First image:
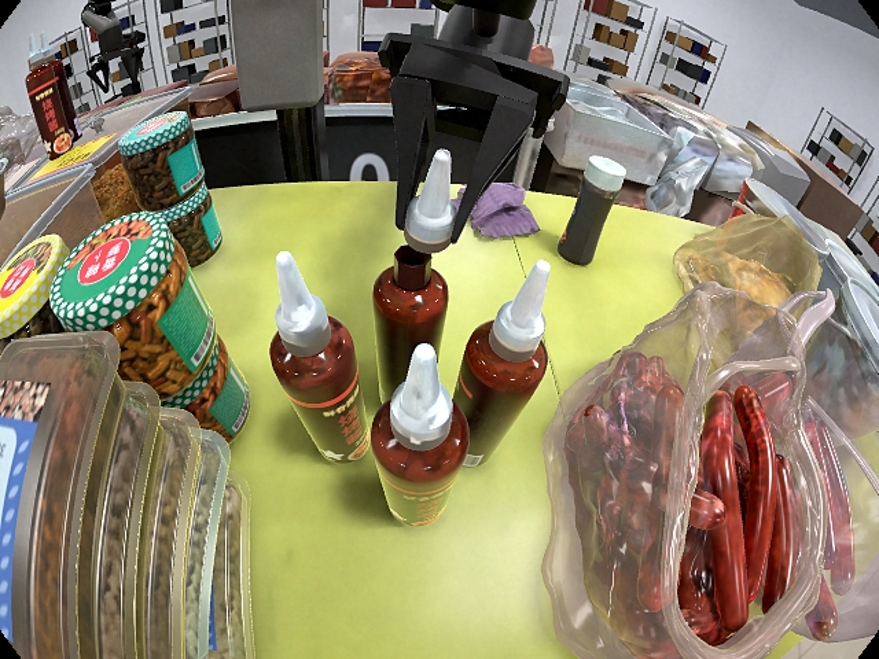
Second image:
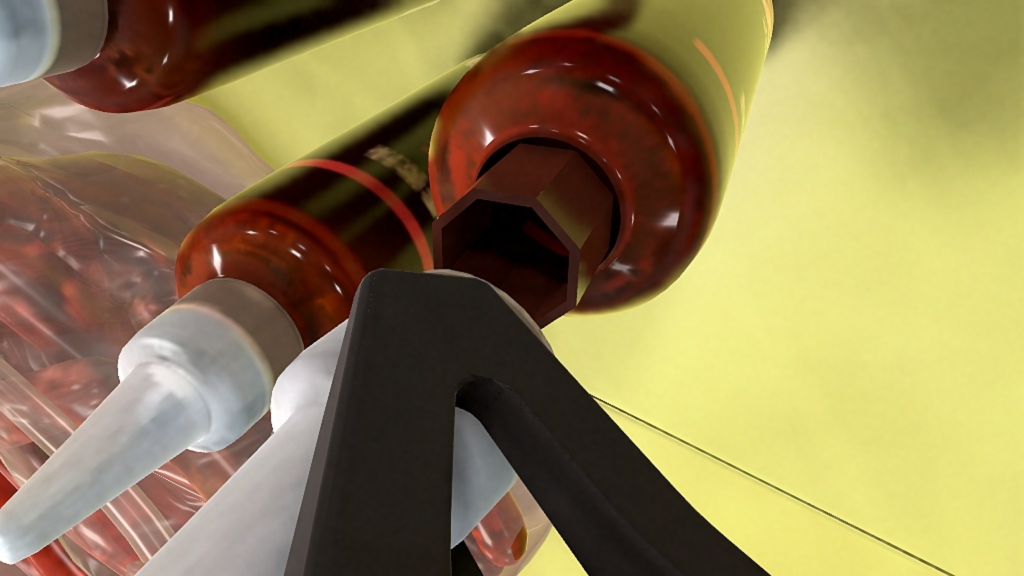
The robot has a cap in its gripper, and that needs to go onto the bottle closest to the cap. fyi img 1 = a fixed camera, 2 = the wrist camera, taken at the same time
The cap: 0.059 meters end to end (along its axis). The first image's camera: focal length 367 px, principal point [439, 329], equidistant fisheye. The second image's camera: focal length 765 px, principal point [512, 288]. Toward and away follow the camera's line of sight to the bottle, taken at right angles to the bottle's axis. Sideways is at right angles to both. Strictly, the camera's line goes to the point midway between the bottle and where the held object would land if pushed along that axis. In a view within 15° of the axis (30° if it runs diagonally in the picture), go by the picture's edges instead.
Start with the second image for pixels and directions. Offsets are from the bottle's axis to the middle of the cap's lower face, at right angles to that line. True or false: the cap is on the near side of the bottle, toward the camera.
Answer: False

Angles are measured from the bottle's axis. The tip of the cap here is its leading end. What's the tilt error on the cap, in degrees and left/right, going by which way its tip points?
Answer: 9.7° right

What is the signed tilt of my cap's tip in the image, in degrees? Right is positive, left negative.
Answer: 9.7°

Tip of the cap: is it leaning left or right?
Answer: Right.

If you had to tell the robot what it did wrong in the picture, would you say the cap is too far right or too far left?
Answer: I'd say it's too far right.

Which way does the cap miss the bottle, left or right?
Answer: right

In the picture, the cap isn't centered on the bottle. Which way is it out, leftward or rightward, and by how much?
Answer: Rightward, 4.5 mm
